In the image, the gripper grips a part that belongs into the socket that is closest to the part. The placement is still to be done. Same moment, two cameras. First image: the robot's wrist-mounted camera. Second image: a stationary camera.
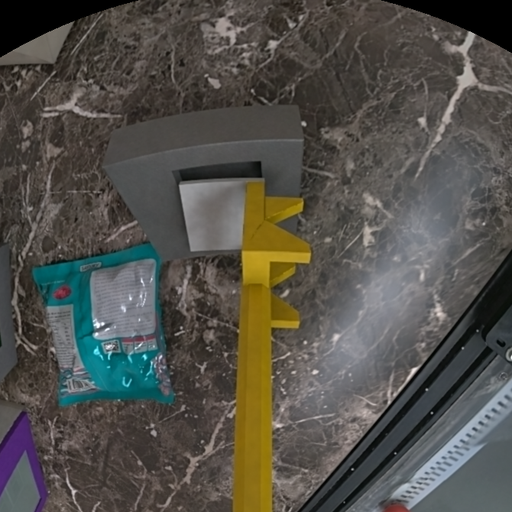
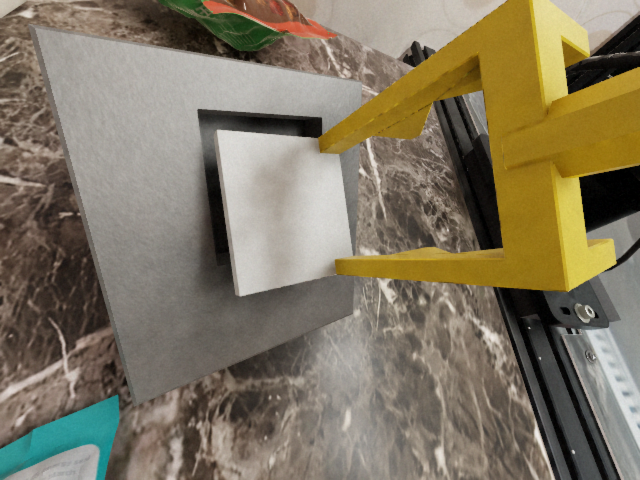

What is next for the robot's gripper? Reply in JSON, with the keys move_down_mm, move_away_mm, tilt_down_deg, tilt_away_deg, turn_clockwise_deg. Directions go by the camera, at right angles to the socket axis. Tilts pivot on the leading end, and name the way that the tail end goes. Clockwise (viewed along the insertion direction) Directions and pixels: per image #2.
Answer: {"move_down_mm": -5.0, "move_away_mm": -2.5, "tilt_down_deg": 17, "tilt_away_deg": 8, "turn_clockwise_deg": -3}

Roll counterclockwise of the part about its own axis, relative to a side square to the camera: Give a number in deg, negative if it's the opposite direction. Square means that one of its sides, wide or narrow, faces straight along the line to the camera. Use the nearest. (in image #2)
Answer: -14
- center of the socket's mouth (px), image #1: [222, 193]
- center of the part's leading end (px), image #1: [224, 214]
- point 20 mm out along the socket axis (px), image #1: [221, 221]
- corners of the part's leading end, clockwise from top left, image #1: [180, 181], [264, 177], [262, 245], [191, 247]
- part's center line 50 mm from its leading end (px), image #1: [216, 274]
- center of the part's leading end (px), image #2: [288, 210]
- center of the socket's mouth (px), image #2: [271, 188]
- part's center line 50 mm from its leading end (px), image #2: [425, 161]
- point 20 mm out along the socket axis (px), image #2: [303, 197]
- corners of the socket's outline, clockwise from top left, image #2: [196, 108], [322, 117], [322, 242], [217, 266]
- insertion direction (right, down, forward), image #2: [-0.57, -0.26, 0.78]
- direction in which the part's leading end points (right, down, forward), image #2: [-0.52, 0.06, 0.85]
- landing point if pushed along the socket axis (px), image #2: [274, 205]
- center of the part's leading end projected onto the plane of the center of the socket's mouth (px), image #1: [224, 200]

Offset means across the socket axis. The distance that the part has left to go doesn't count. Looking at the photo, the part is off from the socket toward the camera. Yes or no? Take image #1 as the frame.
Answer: No

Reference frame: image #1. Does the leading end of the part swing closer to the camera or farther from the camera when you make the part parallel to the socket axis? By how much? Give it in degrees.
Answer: closer, 19°

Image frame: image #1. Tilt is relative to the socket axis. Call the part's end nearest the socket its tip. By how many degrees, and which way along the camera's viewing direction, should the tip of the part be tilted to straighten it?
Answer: 19° toward the camera
